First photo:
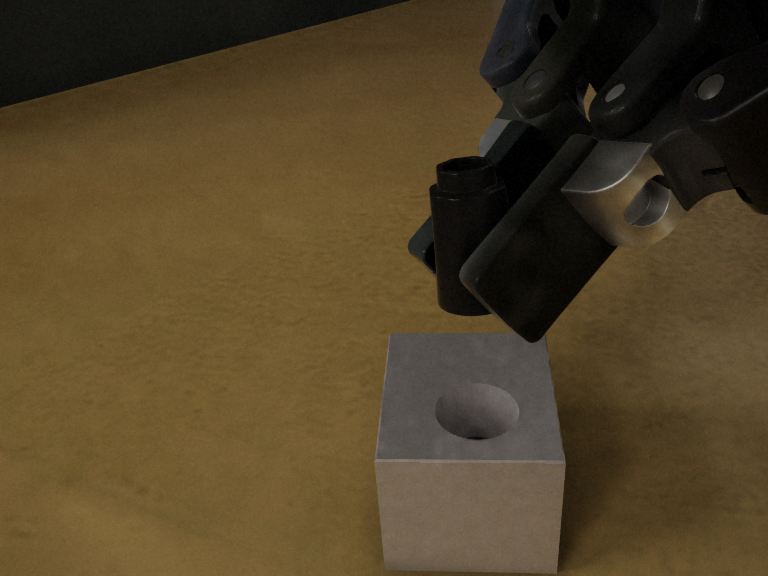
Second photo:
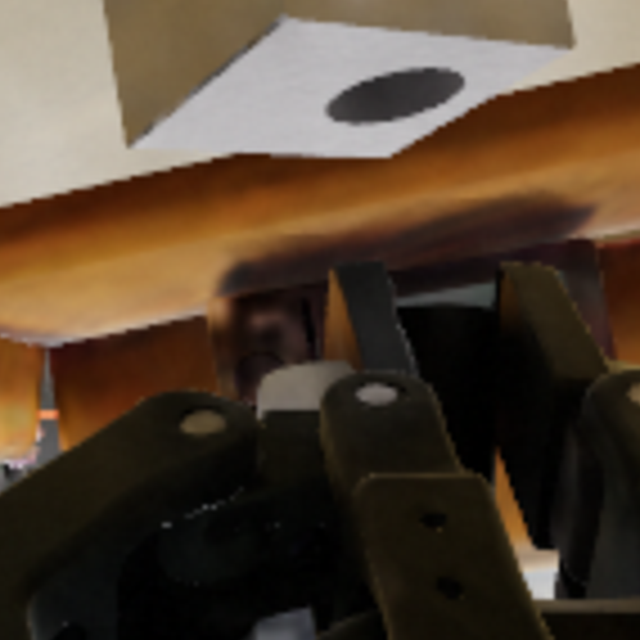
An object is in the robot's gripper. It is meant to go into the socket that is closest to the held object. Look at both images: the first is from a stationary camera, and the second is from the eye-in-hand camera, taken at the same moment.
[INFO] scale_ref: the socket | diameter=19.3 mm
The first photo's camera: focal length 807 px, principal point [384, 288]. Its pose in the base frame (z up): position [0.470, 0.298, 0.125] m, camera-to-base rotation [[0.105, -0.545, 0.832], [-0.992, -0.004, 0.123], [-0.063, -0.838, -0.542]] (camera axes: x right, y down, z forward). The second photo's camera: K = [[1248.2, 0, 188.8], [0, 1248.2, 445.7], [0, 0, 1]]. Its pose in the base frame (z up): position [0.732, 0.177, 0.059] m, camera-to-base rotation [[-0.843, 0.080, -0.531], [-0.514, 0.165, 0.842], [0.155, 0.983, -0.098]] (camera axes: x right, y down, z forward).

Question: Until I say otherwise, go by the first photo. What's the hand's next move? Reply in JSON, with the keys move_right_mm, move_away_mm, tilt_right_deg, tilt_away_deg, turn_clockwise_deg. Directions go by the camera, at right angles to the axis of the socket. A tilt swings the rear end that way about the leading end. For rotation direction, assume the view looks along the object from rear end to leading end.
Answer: {"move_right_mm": -0.3, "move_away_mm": 0.3, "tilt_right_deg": 5, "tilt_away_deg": -9, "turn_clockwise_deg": 0}
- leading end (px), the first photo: [478, 298]
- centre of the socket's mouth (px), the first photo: [476, 410]
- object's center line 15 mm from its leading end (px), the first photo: [471, 231]
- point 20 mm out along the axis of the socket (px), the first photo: [476, 340]
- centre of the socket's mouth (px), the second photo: [394, 97]
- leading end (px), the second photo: [436, 316]
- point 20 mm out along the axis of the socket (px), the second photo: [419, 237]
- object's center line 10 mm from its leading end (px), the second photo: [436, 389]
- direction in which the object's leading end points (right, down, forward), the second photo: [0.02, -0.99, 0.10]
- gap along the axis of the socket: 0.031 m
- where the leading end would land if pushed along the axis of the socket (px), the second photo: [397, 96]
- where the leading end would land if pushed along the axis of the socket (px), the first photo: [478, 411]
